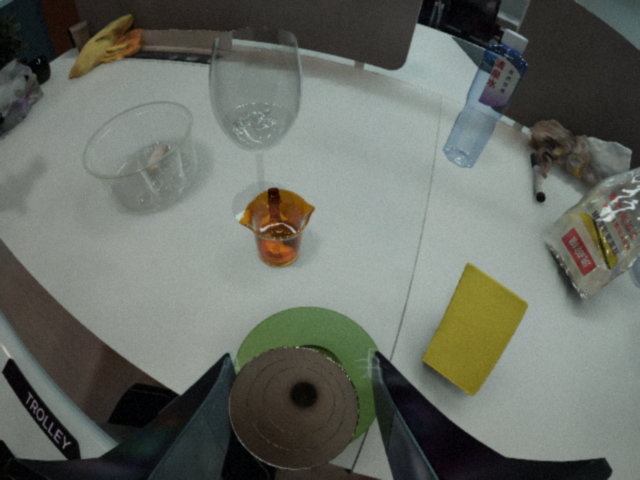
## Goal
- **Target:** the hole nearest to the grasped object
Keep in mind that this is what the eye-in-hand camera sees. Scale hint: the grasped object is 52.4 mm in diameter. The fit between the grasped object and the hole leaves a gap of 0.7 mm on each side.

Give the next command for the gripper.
Swing the grasped object's top 7° to the right and 10° toward the top of the picture, pivoting on its bottom. Move the grasped object 0.7 mm to the left and 4.4 mm toward the top of the picture. Then slide it straight in.
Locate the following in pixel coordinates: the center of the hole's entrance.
[310, 378]
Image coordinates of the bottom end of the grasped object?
[311, 382]
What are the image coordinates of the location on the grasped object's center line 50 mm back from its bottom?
[307, 389]
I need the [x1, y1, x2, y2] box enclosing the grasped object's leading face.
[276, 348, 347, 416]
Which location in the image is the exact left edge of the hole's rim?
[274, 376]
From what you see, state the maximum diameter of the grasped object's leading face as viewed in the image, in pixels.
71 px
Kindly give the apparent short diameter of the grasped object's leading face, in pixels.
68 px
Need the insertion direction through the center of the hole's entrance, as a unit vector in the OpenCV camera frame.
[-0.09, 0.55, 0.83]
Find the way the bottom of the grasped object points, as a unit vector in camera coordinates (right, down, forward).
[0.02, 0.39, 0.92]
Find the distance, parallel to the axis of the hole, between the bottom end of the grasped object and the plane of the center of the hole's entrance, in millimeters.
Unclear from nearly end-on: about 3 to 27 mm. A look from the side would help.
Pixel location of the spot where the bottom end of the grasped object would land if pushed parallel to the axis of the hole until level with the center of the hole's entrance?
[311, 383]
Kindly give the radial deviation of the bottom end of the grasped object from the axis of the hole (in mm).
4.5 mm
